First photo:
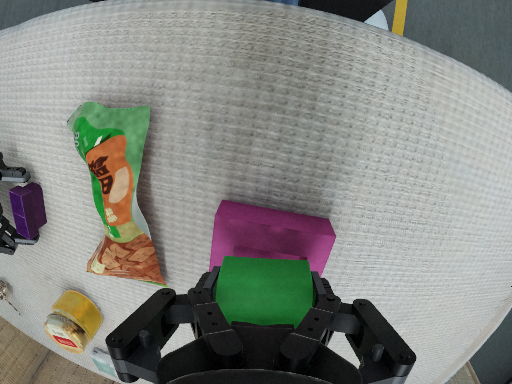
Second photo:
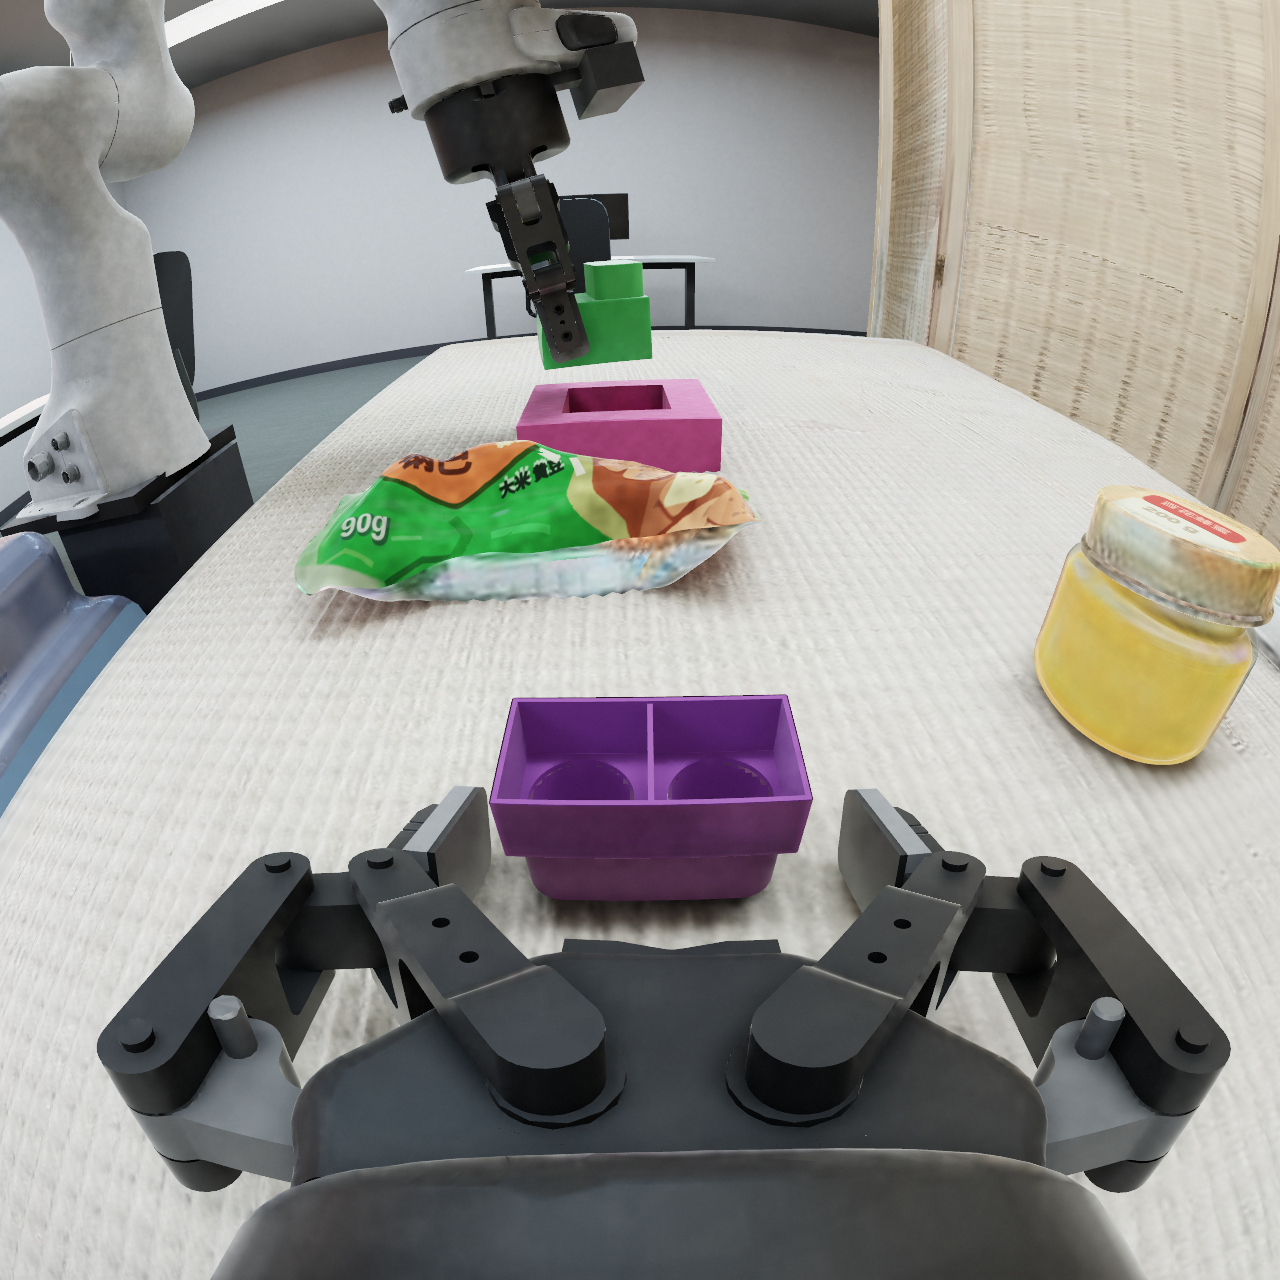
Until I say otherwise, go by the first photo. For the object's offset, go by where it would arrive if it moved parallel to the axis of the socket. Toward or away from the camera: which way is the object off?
Toward the camera

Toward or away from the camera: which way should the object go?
Away from the camera

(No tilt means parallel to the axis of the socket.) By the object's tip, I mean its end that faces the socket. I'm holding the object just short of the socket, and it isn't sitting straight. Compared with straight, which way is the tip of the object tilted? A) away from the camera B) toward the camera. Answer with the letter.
A

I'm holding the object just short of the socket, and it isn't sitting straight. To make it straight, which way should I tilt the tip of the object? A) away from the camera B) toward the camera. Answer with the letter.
B

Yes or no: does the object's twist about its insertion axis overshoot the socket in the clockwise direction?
No
